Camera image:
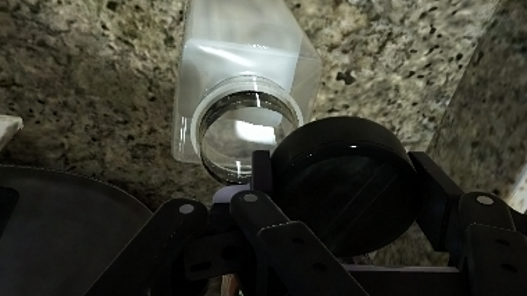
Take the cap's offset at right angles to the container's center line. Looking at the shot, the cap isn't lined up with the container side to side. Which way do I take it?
Left
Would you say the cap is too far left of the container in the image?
No
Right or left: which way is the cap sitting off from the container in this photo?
right
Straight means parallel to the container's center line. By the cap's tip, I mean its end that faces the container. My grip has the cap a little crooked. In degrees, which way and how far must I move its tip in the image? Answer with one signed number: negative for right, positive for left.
7°
